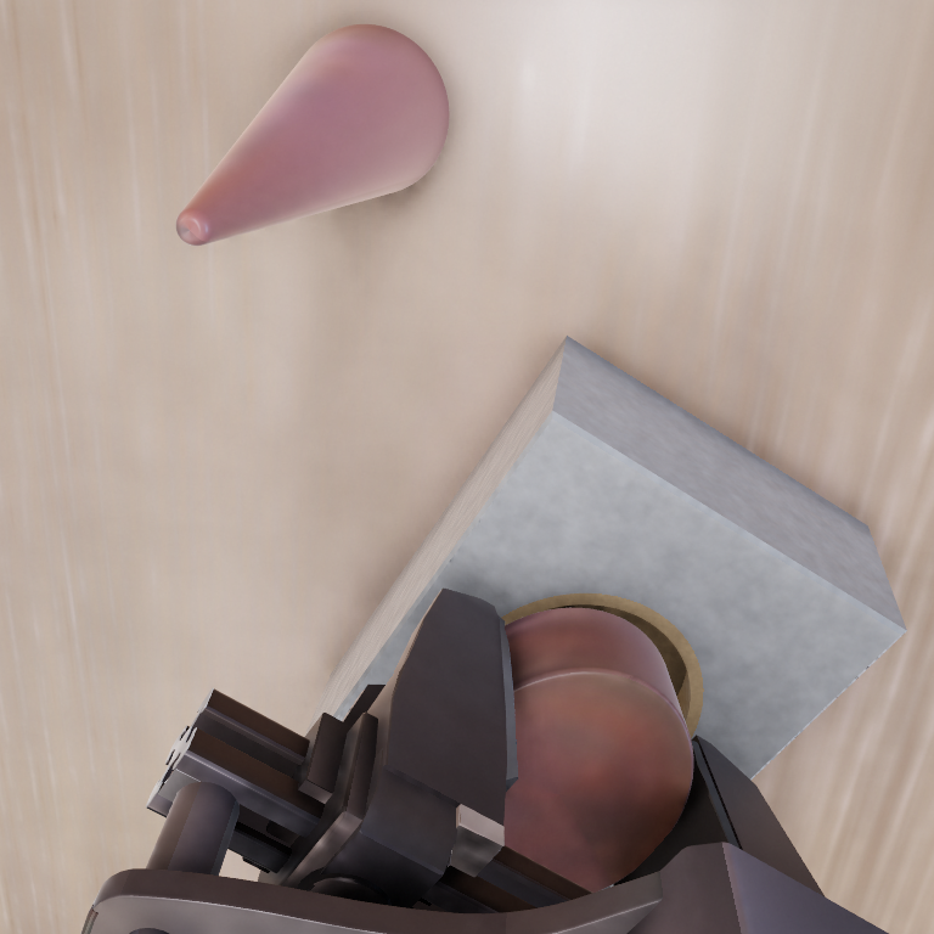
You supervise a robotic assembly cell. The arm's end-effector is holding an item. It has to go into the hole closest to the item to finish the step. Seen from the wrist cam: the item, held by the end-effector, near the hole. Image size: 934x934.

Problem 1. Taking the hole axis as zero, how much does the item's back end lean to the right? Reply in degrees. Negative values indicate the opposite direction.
9
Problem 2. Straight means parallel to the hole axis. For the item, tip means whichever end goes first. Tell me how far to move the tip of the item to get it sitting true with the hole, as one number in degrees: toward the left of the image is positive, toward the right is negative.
-9°
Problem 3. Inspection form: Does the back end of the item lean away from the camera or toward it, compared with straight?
The back end leans 6° toward the camera.
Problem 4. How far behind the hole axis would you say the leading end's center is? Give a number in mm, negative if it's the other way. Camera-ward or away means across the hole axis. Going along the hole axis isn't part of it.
-6.4
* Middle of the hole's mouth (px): [570, 707]
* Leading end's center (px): [549, 720]
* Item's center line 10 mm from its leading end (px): [554, 761]
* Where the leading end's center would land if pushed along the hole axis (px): [554, 673]
